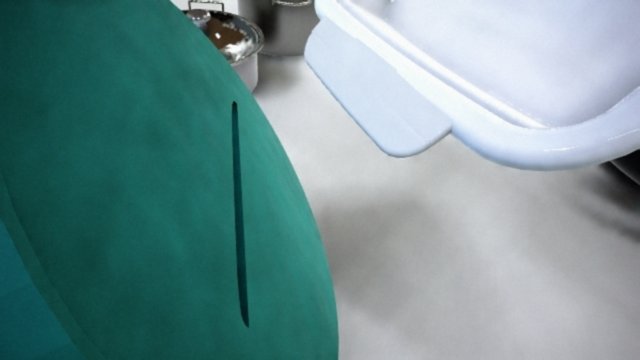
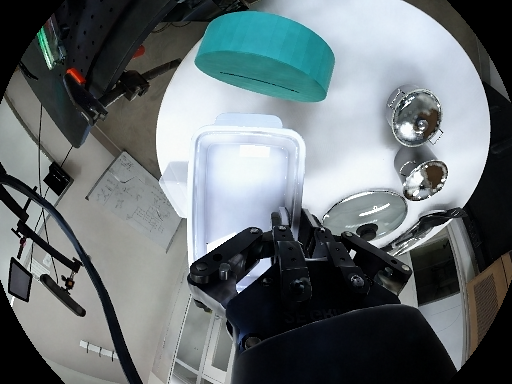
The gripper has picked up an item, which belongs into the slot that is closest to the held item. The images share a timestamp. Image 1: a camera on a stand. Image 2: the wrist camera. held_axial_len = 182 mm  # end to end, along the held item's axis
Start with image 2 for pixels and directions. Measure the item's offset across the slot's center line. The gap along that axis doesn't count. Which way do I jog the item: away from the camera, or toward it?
away

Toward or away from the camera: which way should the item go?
Away from the camera

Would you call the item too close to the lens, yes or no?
Yes

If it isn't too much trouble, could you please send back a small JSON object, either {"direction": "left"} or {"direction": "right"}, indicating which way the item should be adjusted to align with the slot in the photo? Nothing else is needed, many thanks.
{"direction": "right"}

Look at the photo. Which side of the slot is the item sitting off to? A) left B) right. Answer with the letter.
A

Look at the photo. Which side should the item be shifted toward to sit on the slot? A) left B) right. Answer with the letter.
B

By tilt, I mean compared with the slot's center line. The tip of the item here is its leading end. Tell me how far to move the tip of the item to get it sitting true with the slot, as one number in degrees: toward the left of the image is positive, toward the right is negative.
-11°

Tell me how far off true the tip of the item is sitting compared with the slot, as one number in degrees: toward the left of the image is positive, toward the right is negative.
11°

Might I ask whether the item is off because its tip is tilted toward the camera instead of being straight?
No

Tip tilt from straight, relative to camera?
14° away from the camera.

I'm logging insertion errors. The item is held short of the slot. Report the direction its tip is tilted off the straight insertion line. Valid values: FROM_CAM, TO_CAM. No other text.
FROM_CAM
